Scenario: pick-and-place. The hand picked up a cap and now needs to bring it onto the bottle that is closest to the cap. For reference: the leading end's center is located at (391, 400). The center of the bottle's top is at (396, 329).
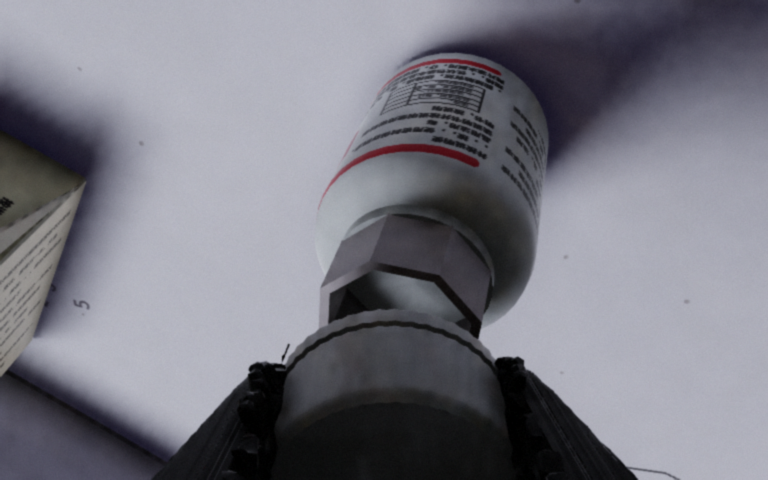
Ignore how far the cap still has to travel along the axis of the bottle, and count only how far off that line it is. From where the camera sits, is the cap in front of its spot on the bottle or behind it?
behind

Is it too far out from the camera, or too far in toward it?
Too far out from the camera, 1 mm.

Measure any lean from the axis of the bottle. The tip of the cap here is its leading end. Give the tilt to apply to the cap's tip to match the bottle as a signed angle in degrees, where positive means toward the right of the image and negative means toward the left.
+11°

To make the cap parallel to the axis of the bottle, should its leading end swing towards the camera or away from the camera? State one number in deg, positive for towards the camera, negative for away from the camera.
9

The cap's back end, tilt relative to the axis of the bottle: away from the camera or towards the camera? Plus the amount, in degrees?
Towards, 9°
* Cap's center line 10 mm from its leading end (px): (391, 457)
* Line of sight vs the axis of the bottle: 44°
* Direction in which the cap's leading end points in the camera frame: [0.00, -0.51, 0.86]
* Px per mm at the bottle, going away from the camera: 5.1

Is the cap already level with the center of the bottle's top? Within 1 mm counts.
No
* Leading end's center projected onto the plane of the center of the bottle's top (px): (408, 341)
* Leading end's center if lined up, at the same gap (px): (378, 388)
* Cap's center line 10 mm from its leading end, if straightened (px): (373, 462)
